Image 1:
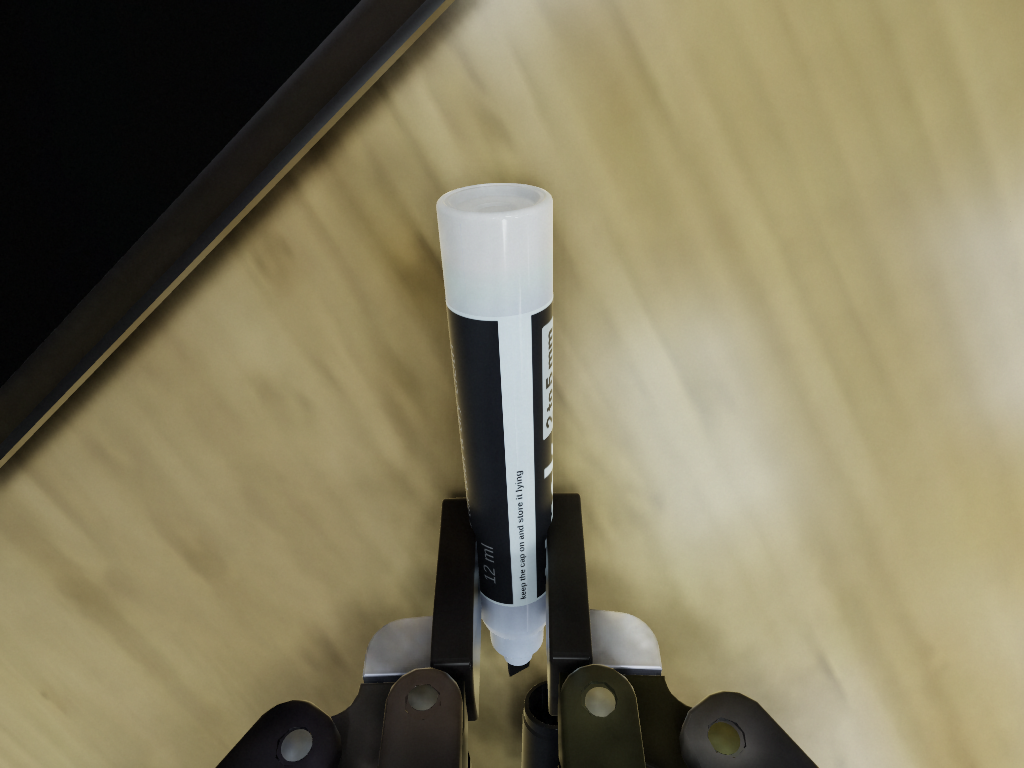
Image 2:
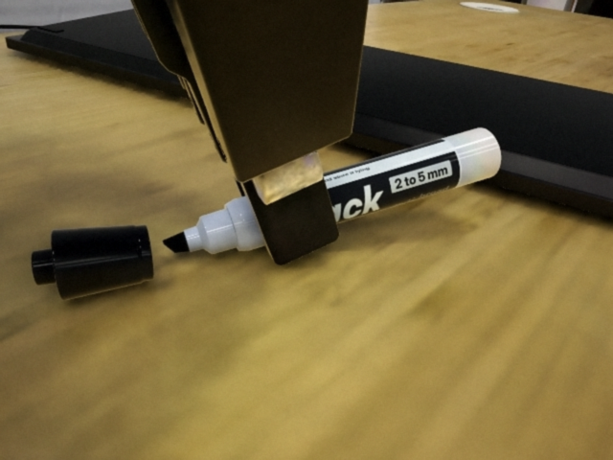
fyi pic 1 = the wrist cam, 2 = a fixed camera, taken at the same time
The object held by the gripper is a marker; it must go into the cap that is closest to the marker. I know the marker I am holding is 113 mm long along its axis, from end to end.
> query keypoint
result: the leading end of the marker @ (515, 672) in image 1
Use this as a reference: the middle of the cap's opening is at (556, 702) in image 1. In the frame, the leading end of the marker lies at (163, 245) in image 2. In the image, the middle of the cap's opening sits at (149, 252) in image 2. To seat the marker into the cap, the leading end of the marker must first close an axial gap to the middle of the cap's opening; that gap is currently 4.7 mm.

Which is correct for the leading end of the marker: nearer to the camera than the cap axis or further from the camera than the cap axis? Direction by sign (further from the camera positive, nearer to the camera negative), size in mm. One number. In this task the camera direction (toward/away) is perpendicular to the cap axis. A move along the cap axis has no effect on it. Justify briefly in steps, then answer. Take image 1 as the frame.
Image 1: leading end at (515, 672), cap at (556, 702)
Image 2: leading end at (163, 245), cap at (149, 252)
Let g be the gap along the axis, d the offset away from image 1's camera, and s the offset to the right in image 1
s ≈ -9.3 mm
In image 1 it looks 6.5 mm out along the axis: 0.71 g + 0.71 d + 0.03 s = 6.5
In image 2 it looks 4.1 mm out along the axis: 1.0 g - 0.03 d + 0.05 s = 4.1
Solving: g = 4.7 mm, d = 4.8 mm
Final answer: 4.8

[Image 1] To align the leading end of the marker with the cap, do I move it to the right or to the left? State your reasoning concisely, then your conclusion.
Leading end at (515, 672), cap at (556, 702)
Gap along the axis ≈ 4.7 mm
Pushed straight in, it lands at (516, 688)
Its miss has a component of 39.3 px to the left
Scale that way ≈ 4.23 px/mm
Offset = 39.3 / 4.23 = 9.3 mm
Final answer: Right

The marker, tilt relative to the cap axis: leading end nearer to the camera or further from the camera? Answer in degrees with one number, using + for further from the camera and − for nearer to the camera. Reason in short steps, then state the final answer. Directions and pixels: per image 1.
Leading end at (515, 672)
50 mm back along its center line: (506, 513)
If it were straight, that would be at (503, 485)
The difference has a component of 23.4 px nearer to the camera
At about 2.41 px/mm, that's 23.4 / 2.41 = 9.7 mm
Its tail end leans asin(9.7 / 50) = 11° that way, so its leading end points further from the camera
Final answer: 11

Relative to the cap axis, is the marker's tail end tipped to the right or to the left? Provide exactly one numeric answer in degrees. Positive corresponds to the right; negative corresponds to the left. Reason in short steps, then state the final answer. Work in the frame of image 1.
Leading end at (515, 672)
50 mm back along its center line: (506, 513)
If it were straight, that would be at (503, 485)
The difference has a component of 2.7 px to the right
At about 4.84 px/mm, that's 2.7 / 4.84 = 0.6 mm
Its tail end leans asin(0.6 / 50) = 1° that way, so its leading end points to the left
Final answer: 1

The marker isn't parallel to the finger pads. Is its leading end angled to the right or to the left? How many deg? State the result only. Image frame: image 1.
Right, 1°
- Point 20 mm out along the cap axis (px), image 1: (553, 632)
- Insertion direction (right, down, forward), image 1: [0.05, 0.94, 0.34]
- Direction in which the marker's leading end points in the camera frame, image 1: [0.04, 0.86, 0.51]
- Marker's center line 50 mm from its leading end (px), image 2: (318, 199)
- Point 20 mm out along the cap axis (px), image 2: (221, 241)
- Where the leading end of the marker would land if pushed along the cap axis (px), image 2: (147, 248)

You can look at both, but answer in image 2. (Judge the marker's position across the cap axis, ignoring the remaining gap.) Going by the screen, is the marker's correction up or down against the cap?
The correction is down on the screen.

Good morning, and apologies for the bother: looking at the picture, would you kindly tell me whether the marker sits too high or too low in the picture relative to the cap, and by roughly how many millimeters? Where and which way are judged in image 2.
Too high, by 1.2 mm
